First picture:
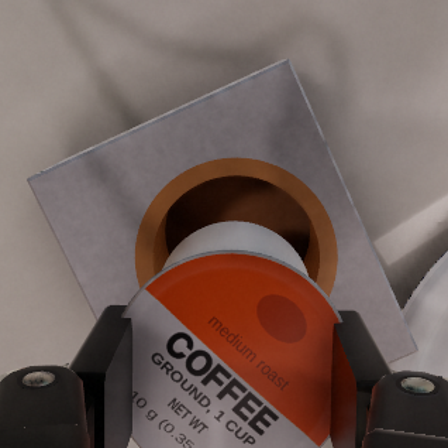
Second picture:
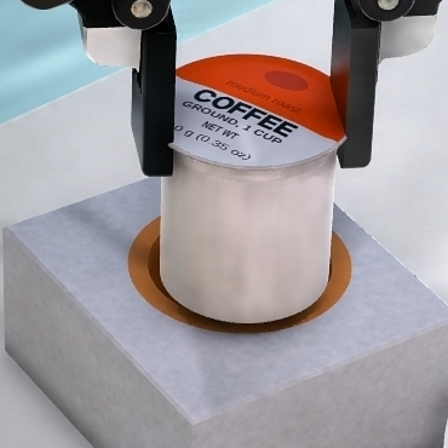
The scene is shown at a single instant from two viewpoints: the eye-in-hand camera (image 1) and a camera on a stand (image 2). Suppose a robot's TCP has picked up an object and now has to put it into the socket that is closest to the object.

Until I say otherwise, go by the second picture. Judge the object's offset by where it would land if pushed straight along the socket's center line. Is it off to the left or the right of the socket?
right
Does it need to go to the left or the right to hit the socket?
left
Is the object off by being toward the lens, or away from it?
Toward the lens, 8.5 mm.
